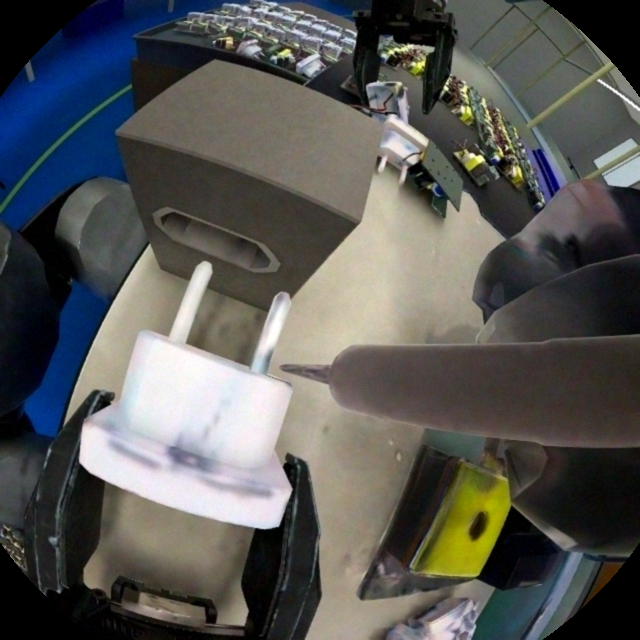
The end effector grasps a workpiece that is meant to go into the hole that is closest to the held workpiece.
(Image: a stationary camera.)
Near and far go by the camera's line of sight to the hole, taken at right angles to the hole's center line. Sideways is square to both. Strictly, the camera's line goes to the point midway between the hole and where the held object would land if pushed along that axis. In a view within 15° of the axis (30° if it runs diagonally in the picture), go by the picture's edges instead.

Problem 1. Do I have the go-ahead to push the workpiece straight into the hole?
Not yet. Swing the workpiece's back end 2 deg left and 9 deg to the near side, pivoting on its leading end. Shift the workpiece 11.7 mm left and 18.0 mm to the far side. Then guide it straight in.
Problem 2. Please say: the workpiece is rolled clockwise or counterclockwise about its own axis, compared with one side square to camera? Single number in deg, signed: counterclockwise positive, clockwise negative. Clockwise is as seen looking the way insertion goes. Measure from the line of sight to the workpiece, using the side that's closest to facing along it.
+2
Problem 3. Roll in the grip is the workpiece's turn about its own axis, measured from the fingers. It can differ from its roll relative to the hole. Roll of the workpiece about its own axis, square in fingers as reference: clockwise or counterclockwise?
counterclockwise
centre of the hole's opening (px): (213, 241)
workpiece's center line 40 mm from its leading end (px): (190, 447)
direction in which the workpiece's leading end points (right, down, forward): [0.31, -0.93, 0.18]
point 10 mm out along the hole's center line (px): (198, 270)
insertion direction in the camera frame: [0.26, -0.90, 0.34]
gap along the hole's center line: 13.6 mm
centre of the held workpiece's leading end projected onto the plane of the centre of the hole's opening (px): (267, 230)
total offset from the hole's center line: 21.5 mm
